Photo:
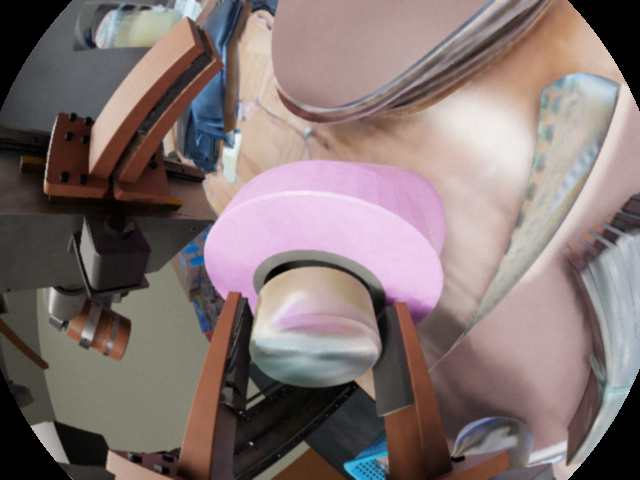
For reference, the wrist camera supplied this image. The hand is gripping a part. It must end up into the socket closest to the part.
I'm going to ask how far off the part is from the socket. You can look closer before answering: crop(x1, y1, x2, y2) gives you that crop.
crop(220, 170, 450, 400)
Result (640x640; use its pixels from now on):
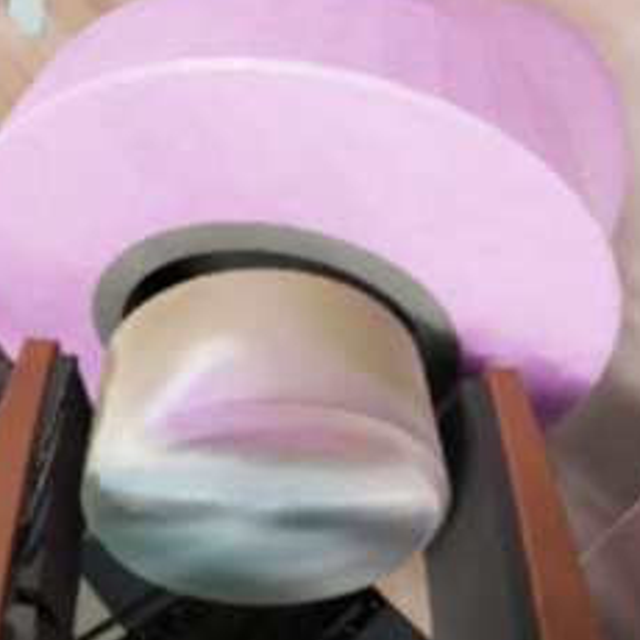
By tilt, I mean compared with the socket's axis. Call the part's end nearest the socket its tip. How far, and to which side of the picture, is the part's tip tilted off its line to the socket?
8.8° to the left
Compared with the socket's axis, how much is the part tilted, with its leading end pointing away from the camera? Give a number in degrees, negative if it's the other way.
12.4
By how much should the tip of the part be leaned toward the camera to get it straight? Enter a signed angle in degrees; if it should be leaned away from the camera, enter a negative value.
12.4°
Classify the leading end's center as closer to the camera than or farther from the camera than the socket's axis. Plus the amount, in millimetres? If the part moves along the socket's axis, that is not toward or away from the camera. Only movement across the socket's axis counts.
closer, 3.5 mm
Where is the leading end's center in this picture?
(262, 400)
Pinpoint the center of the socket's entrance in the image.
(271, 359)
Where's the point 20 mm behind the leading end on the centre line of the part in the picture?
(265, 518)
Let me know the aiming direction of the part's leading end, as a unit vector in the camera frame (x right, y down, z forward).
[-0.03, -0.52, 0.85]
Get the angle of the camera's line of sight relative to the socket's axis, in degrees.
57.4 degrees
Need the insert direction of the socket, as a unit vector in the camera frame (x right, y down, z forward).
[0.14, -0.67, 0.73]
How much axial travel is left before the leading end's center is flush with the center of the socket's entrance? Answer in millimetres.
9.5 mm
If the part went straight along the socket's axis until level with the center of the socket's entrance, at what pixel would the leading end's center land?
(272, 347)
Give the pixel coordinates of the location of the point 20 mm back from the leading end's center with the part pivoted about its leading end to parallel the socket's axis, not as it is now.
(238, 529)
